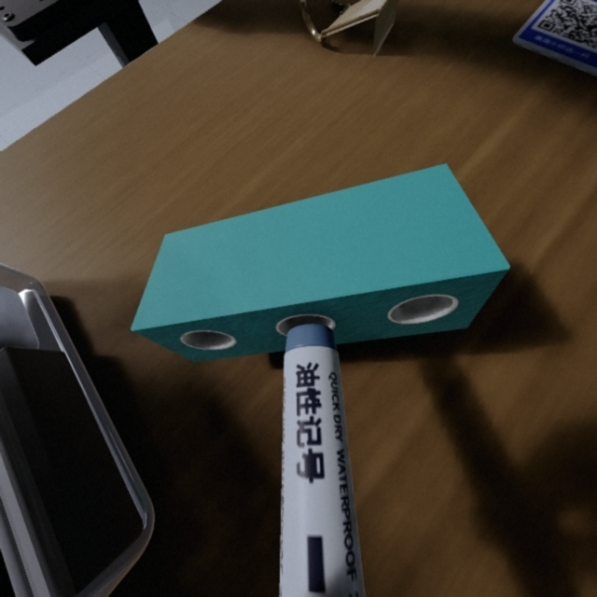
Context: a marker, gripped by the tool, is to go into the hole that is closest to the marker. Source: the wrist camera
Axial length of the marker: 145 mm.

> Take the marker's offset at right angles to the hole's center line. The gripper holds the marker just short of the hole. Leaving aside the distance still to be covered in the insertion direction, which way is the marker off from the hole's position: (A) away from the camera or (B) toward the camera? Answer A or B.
B

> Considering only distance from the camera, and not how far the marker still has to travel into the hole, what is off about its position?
It is too close to the camera

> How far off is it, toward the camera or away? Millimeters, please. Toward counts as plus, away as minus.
+3.7 mm

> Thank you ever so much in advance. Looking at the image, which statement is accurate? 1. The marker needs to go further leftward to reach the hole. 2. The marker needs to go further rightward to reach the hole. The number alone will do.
1
